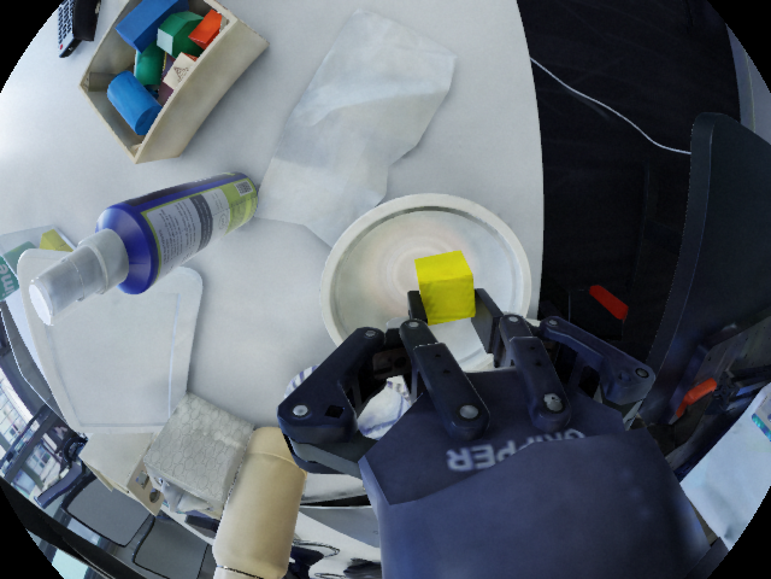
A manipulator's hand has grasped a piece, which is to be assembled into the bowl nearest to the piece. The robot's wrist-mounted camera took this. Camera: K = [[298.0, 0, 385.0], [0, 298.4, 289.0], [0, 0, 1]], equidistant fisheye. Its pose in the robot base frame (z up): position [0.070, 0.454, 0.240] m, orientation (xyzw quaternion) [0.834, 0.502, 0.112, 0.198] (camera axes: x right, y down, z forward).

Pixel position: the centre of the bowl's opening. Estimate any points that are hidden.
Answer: (429, 305)

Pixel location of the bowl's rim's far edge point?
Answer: (450, 373)

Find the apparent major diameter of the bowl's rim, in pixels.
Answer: 192 px

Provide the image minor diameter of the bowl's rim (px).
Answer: 169 px

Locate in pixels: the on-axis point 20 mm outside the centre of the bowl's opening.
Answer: (433, 320)

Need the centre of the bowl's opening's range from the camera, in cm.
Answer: 21.1 cm

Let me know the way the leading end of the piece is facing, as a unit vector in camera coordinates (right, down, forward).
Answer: [0.00, -0.55, 0.84]

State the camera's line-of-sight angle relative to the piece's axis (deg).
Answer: 32 degrees

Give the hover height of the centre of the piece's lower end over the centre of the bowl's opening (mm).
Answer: 13.3 mm

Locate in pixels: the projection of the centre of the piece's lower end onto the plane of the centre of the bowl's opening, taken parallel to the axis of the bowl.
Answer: (437, 266)

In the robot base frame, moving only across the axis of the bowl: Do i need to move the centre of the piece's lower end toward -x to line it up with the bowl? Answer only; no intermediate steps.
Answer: no

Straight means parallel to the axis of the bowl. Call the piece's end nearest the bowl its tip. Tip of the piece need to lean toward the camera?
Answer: No

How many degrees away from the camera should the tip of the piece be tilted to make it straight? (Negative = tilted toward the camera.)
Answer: 7°

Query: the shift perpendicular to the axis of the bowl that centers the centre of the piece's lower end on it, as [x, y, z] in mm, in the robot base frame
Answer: [24.3, -16.8, 0.0]

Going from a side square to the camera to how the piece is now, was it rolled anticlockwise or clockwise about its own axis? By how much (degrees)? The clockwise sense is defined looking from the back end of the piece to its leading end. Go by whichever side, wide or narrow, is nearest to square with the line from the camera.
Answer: clockwise, 7 degrees

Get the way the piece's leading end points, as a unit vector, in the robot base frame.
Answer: [-0.11, 0.05, -0.99]

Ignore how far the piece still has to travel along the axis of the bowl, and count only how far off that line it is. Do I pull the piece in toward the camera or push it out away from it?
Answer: Push it out away from the camera, 26.5 mm.

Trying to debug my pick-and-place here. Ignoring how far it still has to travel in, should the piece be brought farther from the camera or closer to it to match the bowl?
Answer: Farther

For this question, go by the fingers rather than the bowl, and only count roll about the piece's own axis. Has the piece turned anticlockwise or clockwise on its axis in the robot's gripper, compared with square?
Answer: anticlockwise
